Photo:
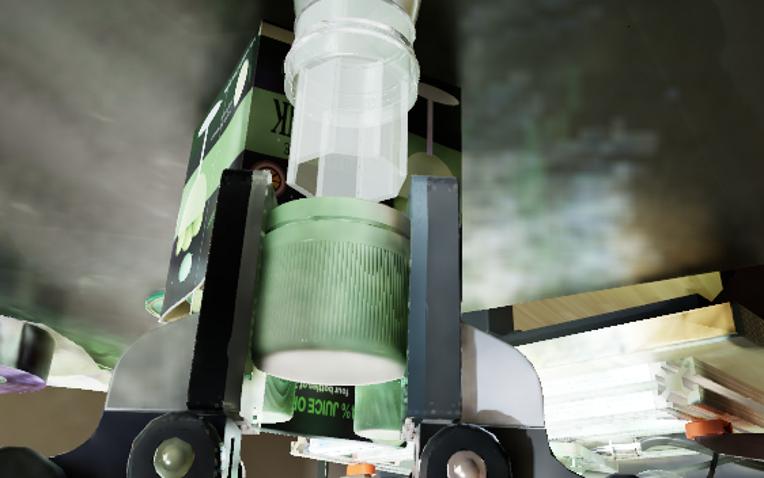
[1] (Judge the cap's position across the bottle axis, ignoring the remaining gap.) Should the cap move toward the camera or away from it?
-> toward
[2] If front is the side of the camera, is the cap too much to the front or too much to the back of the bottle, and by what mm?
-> Too much to the back, 1.9 mm.
